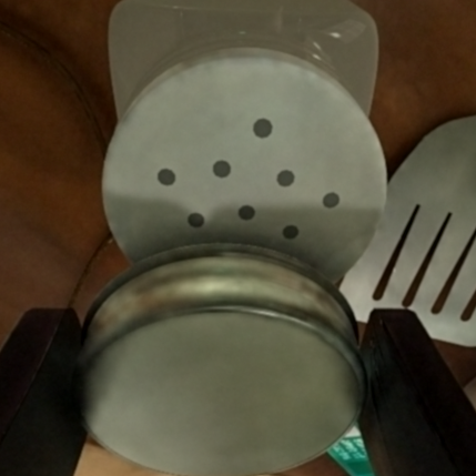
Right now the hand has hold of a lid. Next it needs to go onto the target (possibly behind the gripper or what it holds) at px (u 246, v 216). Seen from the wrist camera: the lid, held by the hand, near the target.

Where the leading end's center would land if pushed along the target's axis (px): (223, 331)
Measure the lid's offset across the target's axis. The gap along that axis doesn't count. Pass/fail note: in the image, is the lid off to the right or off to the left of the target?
Off to the left
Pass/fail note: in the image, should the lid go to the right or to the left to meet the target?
To the right
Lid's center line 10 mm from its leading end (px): (222, 406)
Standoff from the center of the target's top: 5 mm
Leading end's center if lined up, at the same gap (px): (247, 238)
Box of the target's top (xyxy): [100, 57, 387, 316]
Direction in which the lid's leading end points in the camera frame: [-0.05, -0.66, 0.75]
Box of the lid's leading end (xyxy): [82, 241, 357, 429]
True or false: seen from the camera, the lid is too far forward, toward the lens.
False
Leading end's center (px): (223, 355)
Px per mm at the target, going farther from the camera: 6.3
